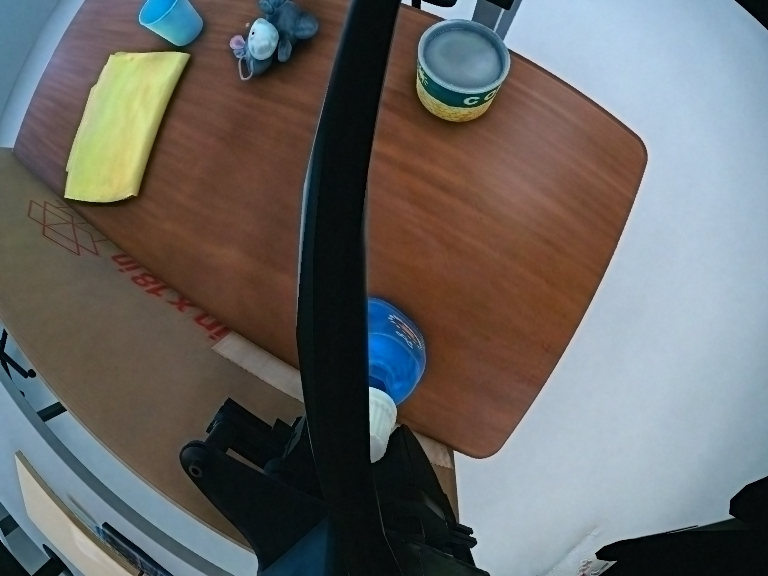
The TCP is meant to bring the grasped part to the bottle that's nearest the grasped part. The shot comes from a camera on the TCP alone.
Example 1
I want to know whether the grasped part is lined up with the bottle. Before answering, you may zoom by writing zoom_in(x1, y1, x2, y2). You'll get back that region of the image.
zoom_in(320, 360, 420, 460)
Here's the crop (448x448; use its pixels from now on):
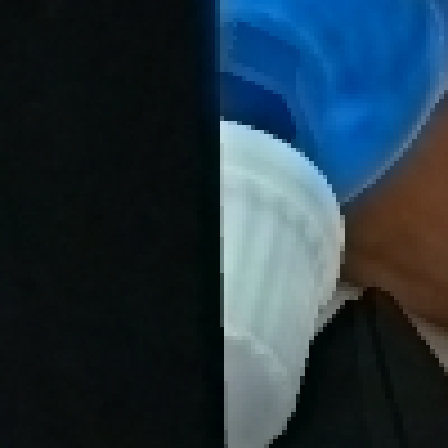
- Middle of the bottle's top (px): (224, 144)
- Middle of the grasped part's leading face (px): (210, 217)
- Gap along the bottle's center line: 22 mm
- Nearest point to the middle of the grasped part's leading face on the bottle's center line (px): (202, 233)
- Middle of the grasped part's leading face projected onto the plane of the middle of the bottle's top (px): (231, 130)
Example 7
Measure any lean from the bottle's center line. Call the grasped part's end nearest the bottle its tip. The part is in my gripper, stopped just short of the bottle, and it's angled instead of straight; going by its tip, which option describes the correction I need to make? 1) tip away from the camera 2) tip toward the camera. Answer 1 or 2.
1
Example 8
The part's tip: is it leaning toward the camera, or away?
toward
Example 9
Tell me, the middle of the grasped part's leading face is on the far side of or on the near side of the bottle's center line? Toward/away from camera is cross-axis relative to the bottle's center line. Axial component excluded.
Near side
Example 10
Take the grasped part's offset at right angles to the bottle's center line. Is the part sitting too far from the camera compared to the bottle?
No
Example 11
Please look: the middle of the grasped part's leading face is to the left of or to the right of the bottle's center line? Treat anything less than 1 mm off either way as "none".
none
